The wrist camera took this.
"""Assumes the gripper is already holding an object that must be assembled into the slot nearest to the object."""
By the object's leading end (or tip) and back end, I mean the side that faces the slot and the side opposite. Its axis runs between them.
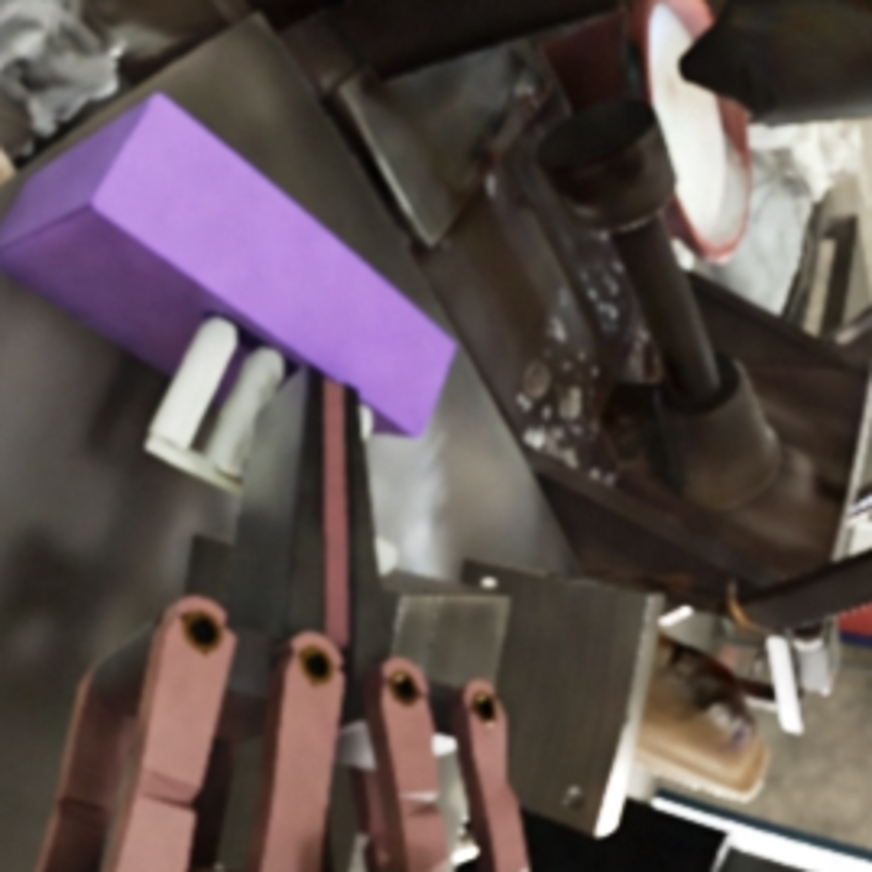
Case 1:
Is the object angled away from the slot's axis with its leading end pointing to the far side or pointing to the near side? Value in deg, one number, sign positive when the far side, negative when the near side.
0
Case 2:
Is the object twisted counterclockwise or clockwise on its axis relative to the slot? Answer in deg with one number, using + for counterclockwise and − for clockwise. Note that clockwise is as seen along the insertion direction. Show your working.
Across its leading end, its midline runs from (208, 316) to (369, 414)
Matched to the slot, that would run from (218, 314) to (358, 414)
So it's rolled about 11° counterclockwise
=> +11
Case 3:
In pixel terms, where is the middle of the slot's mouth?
(285, 365)
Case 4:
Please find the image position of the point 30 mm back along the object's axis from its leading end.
(239, 488)
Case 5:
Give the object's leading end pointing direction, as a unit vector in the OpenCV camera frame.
[0.38, -0.89, 0.26]
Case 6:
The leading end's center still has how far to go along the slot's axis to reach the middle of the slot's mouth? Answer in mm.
0.7 mm
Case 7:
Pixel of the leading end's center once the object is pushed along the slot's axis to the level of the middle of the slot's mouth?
(294, 365)
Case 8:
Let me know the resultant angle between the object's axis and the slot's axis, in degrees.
1°
